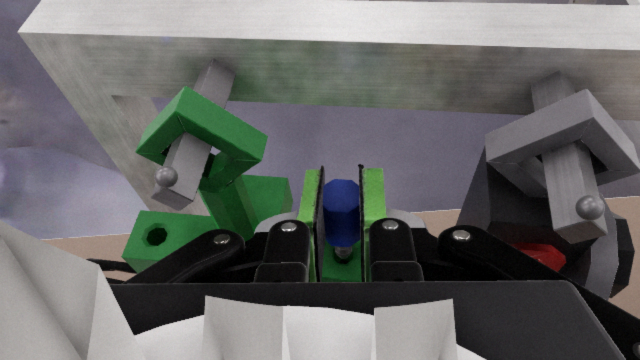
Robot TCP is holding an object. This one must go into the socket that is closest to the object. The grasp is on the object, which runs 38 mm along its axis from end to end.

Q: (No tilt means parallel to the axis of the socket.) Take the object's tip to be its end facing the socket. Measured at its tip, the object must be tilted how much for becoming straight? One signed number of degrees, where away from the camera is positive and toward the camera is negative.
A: +9°
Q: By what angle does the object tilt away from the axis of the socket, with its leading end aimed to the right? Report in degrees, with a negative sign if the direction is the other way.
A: -1
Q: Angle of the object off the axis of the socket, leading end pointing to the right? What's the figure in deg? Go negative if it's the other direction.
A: -1
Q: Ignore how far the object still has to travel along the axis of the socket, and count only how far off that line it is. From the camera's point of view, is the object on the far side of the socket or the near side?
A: The near side
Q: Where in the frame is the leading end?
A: (343, 255)
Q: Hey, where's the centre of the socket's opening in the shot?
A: (342, 252)
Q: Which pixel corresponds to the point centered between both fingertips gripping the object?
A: (341, 197)
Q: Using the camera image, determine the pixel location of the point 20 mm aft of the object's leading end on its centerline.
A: (342, 225)
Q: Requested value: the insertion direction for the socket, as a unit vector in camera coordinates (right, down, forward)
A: [0.07, 0.56, 0.82]
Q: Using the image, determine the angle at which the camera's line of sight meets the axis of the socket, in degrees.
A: 25
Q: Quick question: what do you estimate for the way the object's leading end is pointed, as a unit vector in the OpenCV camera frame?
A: [0.06, 0.68, 0.73]
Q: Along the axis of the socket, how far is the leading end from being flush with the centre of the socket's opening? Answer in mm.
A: 3.0 mm
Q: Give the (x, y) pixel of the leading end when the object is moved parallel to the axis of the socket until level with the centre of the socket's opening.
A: (343, 258)
